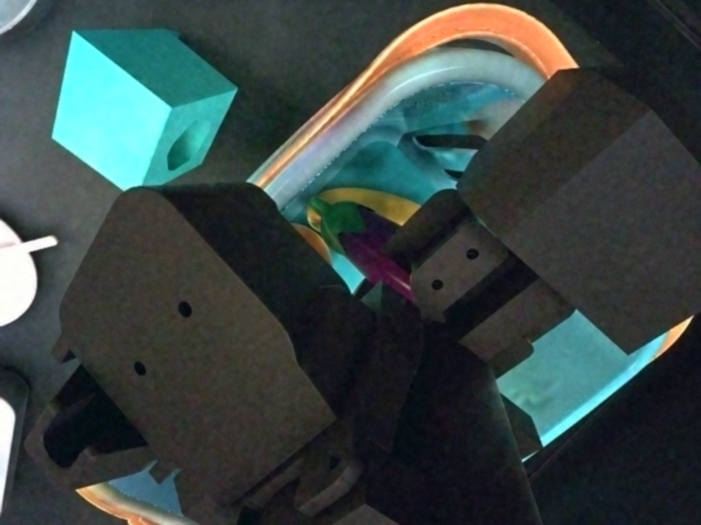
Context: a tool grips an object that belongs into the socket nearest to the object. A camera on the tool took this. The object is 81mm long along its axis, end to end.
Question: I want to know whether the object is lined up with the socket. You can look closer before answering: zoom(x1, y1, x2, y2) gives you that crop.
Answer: zoom(140, 0, 460, 320)
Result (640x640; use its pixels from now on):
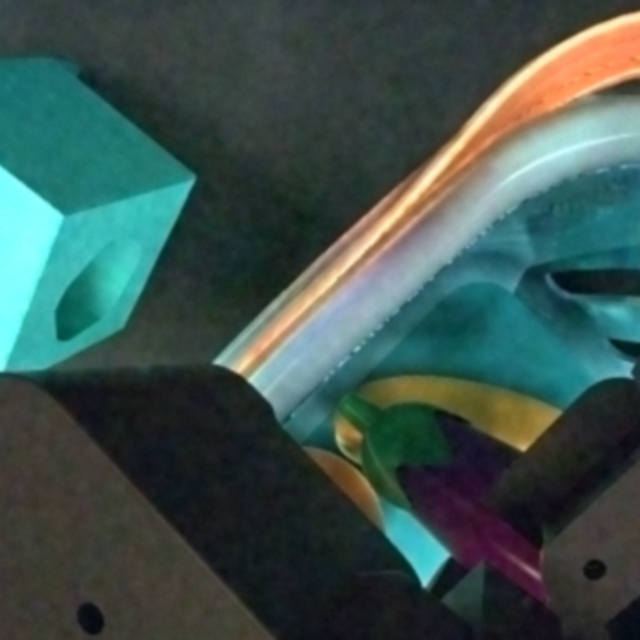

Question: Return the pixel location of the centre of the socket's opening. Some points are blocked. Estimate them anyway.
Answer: (98, 289)

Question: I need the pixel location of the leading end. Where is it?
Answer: (343, 401)

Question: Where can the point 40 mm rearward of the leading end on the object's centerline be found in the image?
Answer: (475, 496)

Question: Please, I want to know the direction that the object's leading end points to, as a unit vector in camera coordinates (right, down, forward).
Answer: [-0.81, -0.57, -0.12]

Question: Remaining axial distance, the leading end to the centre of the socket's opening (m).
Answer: 0.060 m

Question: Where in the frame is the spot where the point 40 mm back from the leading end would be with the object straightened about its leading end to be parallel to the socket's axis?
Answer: (470, 502)

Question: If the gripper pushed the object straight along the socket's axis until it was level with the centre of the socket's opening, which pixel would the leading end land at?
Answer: (138, 238)

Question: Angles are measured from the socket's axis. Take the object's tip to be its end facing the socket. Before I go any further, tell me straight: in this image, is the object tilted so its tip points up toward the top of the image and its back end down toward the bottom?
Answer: No

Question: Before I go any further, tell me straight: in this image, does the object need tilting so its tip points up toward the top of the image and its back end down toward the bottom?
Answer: Yes
